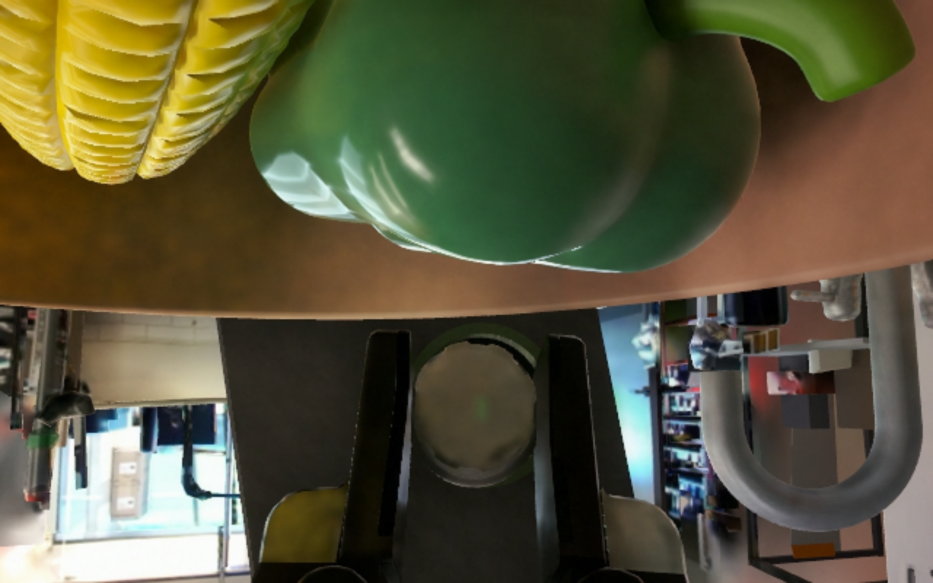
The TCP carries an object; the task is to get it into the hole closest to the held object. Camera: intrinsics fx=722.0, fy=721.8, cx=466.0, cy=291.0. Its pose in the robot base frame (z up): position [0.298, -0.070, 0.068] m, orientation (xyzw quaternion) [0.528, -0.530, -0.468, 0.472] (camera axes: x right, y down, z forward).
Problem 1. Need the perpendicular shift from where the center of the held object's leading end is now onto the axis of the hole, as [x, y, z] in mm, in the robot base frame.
[0.0, -2.1, -2.0]
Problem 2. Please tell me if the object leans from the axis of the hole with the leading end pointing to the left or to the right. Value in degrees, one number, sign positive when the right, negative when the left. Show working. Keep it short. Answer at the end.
Leading end at (473, 416)
20 mm back along its center line: (473, 409)
If it were straight, that would be at (474, 423)
The difference has a component of 1.3 px to the left
At about 6.22 px/mm, that's 1.3 / 6.22 = 0.2 mm
Its back end leans asin(0.2 / 20) = 1° that way, so its leading end points to the right
Final answer: 1
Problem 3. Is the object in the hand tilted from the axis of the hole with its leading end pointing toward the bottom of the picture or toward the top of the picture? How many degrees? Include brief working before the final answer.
Leading end at (473, 416)
20 mm back along its center line: (473, 409)
If it were straight, that would be at (474, 423)
The difference has a component of 13.5 px toward the top of the picture
At about 6.31 px/mm, that's 13.5 / 6.31 = 2.1 mm
Its back end leans asin(2.1 / 20) = 6° that way, so its leading end points toward the bottom of the picture
Final answer: 6° down
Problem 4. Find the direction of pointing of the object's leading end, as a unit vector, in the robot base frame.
[-0.99, -0.01, 0.11]
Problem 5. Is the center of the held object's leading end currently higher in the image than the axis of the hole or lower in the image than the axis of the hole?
lower
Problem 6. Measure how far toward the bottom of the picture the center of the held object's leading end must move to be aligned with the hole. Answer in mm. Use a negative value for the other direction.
-2.0
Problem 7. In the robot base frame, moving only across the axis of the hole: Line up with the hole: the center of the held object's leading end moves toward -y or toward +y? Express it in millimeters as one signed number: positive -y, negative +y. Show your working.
Move to the right ≈ 2.1 mm, along [0.00, -1.00, 0.01]
Move toward the bottom of the picture ≈ -2.0 mm, along [0.00, 0.01, 1.00]
y: 2.1 × -1.0 + -2.0 × 0.01 = -2.1 mm
Final answer: 2.1
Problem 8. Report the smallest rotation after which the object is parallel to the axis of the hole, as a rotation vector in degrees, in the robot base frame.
[0, -6, -1]
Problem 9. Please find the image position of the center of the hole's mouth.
(483, 403)
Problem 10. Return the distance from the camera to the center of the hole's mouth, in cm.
14.7 cm
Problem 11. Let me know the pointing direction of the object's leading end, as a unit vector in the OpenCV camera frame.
[0.01, 0.22, 0.97]
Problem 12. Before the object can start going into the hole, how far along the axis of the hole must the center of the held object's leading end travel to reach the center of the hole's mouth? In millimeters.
Hard to tell when looking along the axis: probably 0 to 15 mm. A look from the side would help.
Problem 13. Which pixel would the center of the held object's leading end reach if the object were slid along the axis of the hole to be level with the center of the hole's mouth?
(472, 414)
